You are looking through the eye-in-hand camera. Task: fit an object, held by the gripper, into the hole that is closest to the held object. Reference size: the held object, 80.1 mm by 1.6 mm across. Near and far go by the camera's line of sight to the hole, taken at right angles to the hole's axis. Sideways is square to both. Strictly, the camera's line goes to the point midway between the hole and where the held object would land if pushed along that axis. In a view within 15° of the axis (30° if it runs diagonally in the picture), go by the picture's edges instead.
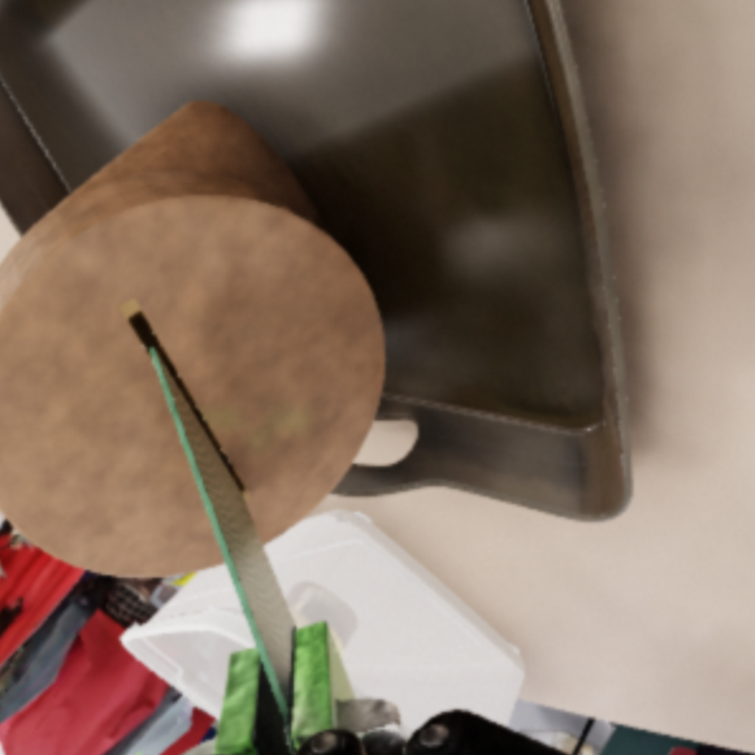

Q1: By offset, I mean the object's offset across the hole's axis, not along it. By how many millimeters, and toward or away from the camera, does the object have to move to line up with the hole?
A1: 3.0 mm toward the camera.
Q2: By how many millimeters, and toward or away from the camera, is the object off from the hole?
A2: 3.0 mm away from the camera.
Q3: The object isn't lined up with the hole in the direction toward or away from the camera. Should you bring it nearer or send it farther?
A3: Nearer
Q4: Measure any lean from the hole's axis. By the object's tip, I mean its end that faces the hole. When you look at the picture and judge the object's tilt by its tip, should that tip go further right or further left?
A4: The tip should go further left.
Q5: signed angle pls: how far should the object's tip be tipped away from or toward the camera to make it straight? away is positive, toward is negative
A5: +10°
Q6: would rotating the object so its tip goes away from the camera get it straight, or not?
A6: yes
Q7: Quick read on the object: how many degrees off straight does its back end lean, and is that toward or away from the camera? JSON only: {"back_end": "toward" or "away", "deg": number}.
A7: {"back_end": "away", "deg": 10}
